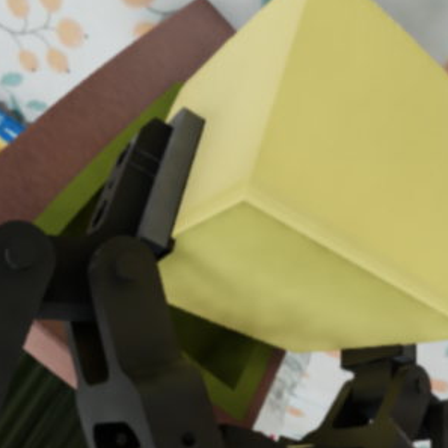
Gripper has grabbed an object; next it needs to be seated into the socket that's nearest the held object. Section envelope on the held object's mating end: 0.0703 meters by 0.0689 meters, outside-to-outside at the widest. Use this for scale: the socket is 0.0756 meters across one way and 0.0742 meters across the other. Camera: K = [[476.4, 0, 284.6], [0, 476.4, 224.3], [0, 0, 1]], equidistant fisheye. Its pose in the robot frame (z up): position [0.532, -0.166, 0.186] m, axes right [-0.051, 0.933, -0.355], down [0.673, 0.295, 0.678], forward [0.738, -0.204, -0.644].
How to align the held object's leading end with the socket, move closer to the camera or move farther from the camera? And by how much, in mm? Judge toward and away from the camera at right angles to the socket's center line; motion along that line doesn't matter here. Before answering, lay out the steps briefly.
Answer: Leading end at (234, 219), socket at (202, 238)
Gap along the axis ≈ 14.2 mm
Pushed straight in, it lands at (209, 231)
Its miss has a component of 9.0 px farther from the camera
Scale that way ≈ 2.26 px/mm
Offset = 9.0 / 2.26 = 4.0 mm
Answer: 4.0 mm closer

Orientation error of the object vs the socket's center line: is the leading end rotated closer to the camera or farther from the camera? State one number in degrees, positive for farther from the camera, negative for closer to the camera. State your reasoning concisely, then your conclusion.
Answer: If it were straight, the object would be seen about 42° from end-on
It's seen about 36° from end-on
Its tail end leans 42 - 36 = 6° closer to the camera, so its leading end points farther from the camera
Answer: 6

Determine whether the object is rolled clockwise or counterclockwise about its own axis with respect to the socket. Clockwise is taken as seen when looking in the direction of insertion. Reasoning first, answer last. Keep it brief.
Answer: Across its leading end, its midline runs from (140, 169) to (312, 261)
Matched to the socket, that would run from (156, 144) to (304, 286)
So it's rolled about 17° counterclockwise
Answer: counterclockwise

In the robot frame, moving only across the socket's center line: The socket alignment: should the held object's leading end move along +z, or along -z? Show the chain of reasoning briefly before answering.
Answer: Move down in the image ≈ 1.0 mm, along [0.62, 0.66, 0.43]
Move farther from the camera ≈ -4.0 mm, along [0.29, 0.31, -0.90]
z: 1.0 × 0.43 + -4.0 × -0.9 = 4.0 mm
Answer: +z

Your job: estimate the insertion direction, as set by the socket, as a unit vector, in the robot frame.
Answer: [0.72, -0.69, 0.00]

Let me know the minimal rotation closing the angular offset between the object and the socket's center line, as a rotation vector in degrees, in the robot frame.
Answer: [-4, -4, -2]

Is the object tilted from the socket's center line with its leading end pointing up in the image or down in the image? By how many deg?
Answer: 1° up

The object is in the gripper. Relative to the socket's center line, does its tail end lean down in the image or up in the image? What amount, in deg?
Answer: 1° down

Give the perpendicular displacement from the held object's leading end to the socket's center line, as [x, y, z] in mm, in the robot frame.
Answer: [-0.5, -0.6, 4.0]

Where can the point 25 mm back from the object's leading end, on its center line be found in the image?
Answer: (281, 198)

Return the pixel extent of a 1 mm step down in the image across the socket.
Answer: 2.9

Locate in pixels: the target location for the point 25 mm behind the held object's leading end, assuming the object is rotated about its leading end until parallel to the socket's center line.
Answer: (286, 194)
